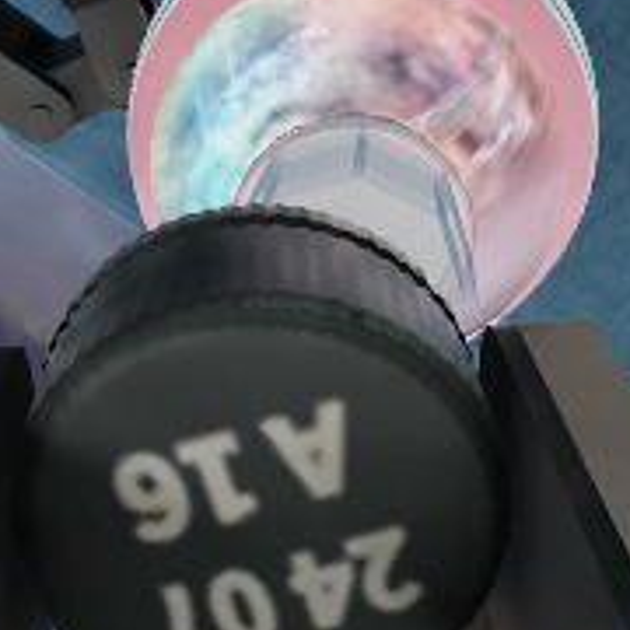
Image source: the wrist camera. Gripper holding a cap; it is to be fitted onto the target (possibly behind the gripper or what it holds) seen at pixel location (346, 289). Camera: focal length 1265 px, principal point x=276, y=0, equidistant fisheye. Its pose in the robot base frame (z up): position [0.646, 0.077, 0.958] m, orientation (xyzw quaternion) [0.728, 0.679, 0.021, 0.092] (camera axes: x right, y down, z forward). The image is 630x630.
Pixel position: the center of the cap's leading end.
x=259, y=408

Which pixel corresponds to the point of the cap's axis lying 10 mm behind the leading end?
x=260, y=471

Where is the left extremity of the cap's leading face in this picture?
x=43, y=376

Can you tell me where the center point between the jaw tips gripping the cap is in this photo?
x=261, y=510

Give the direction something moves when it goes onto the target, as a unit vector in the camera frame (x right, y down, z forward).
[0.10, -0.16, 0.98]

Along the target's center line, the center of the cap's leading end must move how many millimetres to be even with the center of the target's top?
34.2 mm

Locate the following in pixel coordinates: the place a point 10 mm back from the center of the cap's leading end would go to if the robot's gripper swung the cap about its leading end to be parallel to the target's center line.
x=242, y=479

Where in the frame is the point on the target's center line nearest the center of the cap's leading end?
x=325, y=465

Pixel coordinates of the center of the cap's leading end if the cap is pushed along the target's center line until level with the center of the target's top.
x=297, y=244

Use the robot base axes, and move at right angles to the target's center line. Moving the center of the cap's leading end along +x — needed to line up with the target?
yes

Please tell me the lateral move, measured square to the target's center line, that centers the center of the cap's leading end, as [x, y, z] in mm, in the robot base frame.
[4.9, 4.5, 0.0]

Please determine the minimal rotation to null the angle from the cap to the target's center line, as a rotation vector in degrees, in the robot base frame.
[7, 3, 0]

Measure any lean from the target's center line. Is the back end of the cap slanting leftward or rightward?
It slants rightward.

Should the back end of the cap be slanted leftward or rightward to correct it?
It should be slanted leftward.

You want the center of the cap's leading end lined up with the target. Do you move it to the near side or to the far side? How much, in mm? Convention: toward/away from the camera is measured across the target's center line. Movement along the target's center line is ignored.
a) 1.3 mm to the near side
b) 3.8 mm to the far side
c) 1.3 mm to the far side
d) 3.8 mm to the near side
b

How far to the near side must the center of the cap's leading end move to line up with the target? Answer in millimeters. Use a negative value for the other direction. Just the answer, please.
-3.8

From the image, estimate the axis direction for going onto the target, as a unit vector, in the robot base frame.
[0.00, 0.00, -1.00]

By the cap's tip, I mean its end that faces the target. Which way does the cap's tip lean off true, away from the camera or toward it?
Away

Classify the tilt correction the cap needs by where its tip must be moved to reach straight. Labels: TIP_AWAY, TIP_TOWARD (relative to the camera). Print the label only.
TIP_TOWARD

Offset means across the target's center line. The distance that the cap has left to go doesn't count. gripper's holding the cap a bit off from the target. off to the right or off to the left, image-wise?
to the left

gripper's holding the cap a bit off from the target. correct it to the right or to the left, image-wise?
to the right
